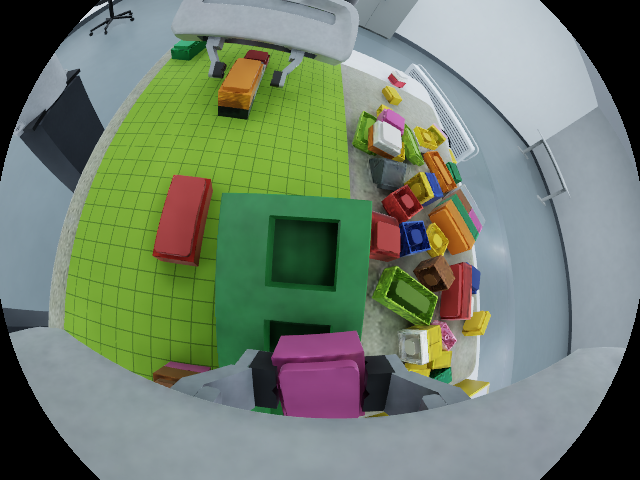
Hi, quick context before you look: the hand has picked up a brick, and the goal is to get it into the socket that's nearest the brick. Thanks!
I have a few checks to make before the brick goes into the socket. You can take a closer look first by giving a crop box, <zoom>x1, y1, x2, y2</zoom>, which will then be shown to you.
<zoom>220, 260, 440, 480</zoom>
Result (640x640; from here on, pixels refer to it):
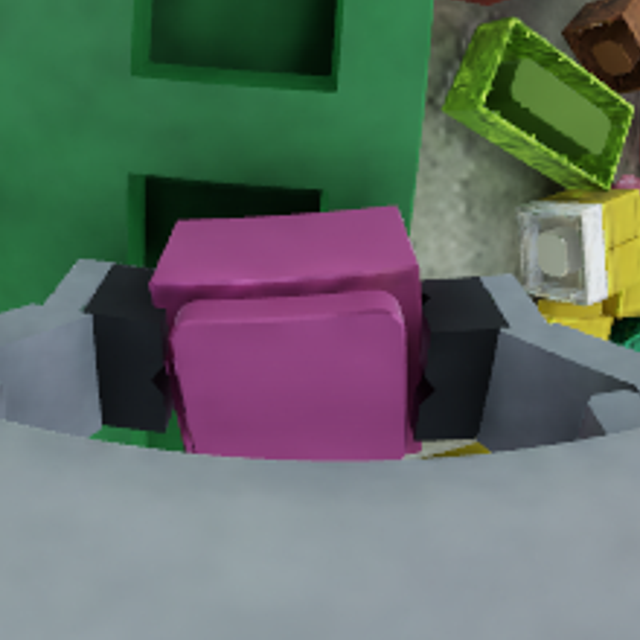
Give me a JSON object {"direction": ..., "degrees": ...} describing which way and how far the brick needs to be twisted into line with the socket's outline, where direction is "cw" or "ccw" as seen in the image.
{"direction": "cw", "degrees": 9}
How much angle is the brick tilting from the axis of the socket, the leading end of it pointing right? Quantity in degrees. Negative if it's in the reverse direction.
1
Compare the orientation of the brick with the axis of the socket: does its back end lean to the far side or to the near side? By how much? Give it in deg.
2° to the far side
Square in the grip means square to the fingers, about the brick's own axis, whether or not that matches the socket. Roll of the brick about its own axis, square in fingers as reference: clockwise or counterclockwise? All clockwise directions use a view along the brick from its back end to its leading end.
Counterclockwise
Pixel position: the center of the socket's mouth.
(222, 271)
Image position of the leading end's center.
(295, 306)
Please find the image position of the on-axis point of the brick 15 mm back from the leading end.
(294, 364)
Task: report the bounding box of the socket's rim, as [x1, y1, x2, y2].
[127, 172, 328, 355]
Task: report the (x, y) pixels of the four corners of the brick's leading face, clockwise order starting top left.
(176, 219), (397, 204), (403, 375), (205, 388)
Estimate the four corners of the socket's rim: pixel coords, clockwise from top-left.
(127, 172), (328, 190), (312, 355), (127, 337)
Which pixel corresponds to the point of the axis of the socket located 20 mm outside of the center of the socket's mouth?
(208, 334)
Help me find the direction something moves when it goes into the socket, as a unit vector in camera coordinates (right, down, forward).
[0.00, 0.03, 1.00]
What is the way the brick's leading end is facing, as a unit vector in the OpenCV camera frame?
[0.01, 0.00, 1.00]
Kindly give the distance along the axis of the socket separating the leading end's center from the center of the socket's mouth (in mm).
11.0
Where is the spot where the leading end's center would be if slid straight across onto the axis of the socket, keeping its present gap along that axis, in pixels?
(215, 303)
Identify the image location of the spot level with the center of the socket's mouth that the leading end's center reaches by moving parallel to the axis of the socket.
(295, 274)
